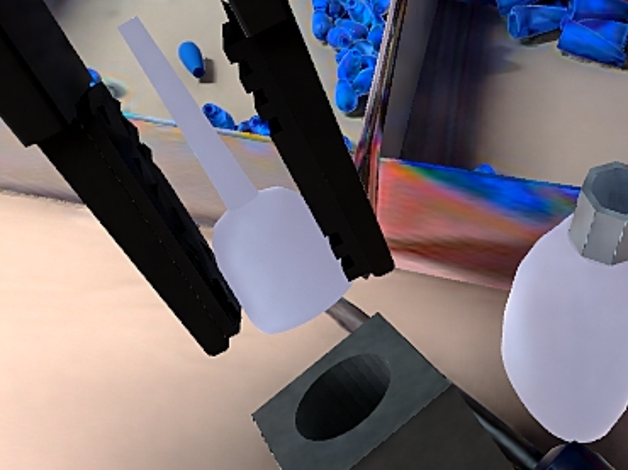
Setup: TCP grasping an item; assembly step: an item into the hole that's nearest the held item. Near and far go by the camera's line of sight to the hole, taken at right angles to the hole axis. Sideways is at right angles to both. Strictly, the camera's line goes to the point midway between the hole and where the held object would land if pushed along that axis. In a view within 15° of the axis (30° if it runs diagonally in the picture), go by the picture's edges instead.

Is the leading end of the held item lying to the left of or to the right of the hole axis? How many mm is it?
Right, 6 mm
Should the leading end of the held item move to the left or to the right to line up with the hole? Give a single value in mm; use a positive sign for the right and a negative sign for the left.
-6
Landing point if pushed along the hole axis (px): (365, 371)
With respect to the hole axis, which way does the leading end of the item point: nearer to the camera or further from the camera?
Nearer
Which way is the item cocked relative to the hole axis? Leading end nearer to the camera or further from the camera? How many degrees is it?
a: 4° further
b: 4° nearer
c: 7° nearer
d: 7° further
c
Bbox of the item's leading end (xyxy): [256, 265, 357, 335]
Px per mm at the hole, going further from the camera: 3.3
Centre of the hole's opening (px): (342, 395)
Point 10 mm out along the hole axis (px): (308, 356)
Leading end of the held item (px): (306, 299)
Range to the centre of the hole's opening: 14.4 cm
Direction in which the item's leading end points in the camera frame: [0.44, 0.75, 0.50]
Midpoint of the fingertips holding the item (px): (296, 286)
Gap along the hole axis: 17 mm
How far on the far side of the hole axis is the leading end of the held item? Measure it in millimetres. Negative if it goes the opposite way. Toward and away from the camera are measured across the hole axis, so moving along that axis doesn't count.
1
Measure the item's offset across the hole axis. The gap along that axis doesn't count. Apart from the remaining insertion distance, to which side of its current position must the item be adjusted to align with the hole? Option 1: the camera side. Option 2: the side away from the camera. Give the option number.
1
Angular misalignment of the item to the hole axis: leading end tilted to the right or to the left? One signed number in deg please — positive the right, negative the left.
-6
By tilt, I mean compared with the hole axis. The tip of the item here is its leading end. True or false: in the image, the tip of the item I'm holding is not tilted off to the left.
False
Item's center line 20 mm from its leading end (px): (234, 187)
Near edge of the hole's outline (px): (362, 421)
